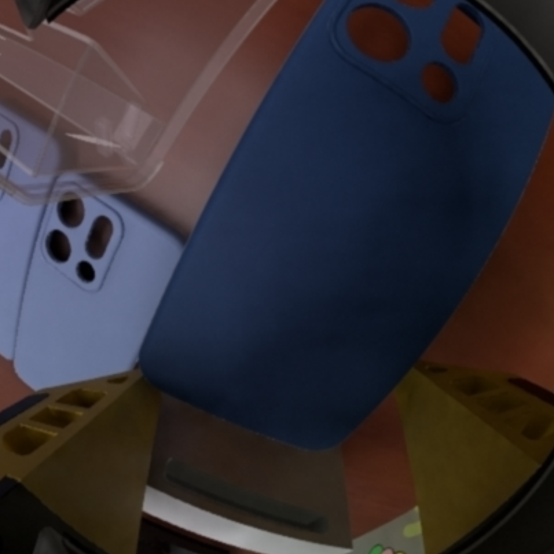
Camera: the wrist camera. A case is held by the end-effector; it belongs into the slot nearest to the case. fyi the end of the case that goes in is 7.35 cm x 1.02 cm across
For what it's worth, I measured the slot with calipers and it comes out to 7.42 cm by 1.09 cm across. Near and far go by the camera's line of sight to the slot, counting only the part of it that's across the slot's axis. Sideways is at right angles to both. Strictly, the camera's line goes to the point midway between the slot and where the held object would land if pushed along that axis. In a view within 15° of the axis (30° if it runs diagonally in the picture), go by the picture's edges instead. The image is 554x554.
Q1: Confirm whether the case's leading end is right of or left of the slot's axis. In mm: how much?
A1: left, 29 mm
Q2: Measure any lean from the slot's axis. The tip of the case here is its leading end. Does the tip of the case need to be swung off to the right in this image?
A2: No.
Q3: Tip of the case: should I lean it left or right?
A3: Left.
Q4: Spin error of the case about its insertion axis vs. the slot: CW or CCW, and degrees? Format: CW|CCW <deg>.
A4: CCW 2
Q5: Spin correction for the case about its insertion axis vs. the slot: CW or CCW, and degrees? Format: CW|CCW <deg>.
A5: CW 2
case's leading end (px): [235, 417]
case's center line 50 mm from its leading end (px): [320, 296]
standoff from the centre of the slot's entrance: 29 mm
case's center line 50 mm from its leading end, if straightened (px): [330, 304]
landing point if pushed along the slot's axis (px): [198, 455]
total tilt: 4°
